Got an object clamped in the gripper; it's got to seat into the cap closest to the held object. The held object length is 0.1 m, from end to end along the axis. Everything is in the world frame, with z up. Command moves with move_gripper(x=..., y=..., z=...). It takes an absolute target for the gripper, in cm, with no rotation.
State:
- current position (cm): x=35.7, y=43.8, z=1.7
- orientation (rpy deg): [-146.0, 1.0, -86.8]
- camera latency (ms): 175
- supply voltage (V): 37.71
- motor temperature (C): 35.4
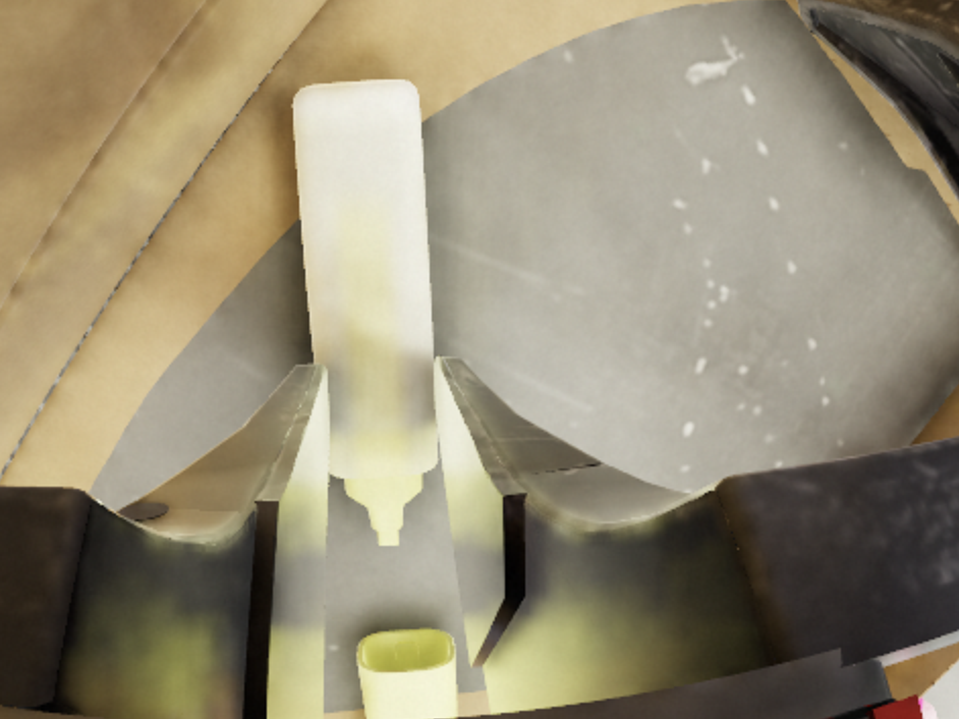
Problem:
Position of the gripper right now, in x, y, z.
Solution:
x=35.7, y=43.8, z=1.7
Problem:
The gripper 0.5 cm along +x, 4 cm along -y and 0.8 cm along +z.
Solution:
move_gripper(x=36.2, y=39.8, z=2.5)
